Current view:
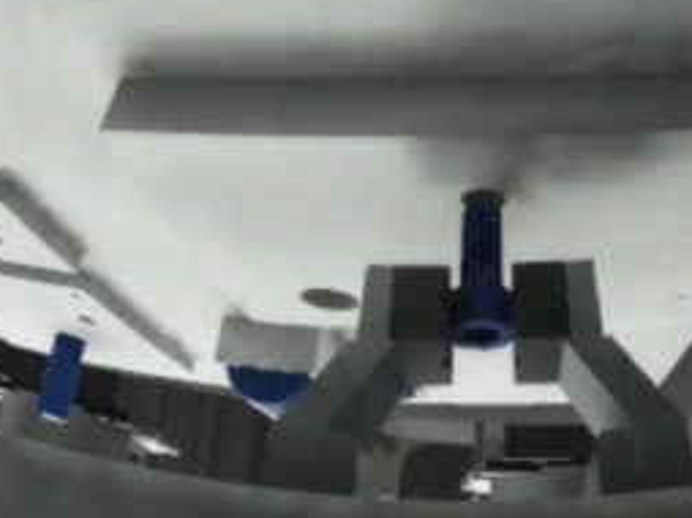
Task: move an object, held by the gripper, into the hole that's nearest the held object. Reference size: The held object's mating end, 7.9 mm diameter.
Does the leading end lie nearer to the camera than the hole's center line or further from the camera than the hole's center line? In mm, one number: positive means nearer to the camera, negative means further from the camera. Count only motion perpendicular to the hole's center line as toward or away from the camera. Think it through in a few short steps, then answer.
Leading end at (481, 213), hole at (483, 200)
Gap along the axis ≈ 1.5 mm
Pushed straight in, it lands at (481, 206)
Its miss has a component of 6.0 px further from the camera
Scale that way ≈ 2.41 px/mm
Offset = 6.0 / 2.41 = 2.5 mm
=> -2.5
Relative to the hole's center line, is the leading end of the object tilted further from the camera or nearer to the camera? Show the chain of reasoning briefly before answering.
Leading end at (481, 213)
20 mm back along its center line: (481, 298)
If it were straight, that would be at (479, 306)
The difference has a component of 6.0 px nearer to the camera
At about 1.89 px/mm, that's 6.0 / 1.89 = 3.2 mm
Its back end leans asin(3.2 / 20) = 9° that way, so its leading end points further from the camera
=> further
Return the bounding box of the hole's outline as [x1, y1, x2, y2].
[461, 189, 506, 210]
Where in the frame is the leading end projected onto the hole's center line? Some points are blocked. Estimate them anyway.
(483, 207)
